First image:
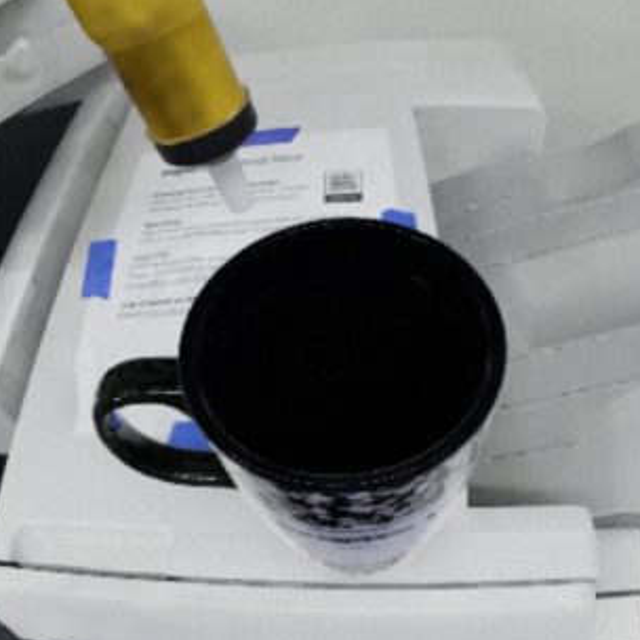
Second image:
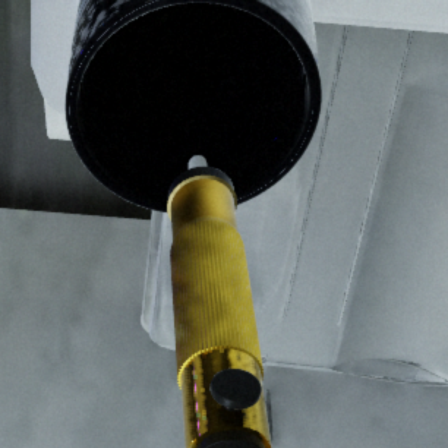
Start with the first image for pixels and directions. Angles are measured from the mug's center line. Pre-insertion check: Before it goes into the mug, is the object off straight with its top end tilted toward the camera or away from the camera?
Its top end is tilted 3.7° away from the camera.
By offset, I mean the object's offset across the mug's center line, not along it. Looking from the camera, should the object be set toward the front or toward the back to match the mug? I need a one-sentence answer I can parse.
It should be set toward the front.
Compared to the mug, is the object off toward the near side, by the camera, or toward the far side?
Toward the far side, 3.0 mm.
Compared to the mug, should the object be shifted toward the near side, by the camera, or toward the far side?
Toward the near side, 3.0 mm.
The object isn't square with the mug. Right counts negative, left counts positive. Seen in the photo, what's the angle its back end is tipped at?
7.3°
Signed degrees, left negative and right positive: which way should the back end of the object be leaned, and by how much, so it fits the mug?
+7.3°
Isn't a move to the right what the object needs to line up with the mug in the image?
Yes
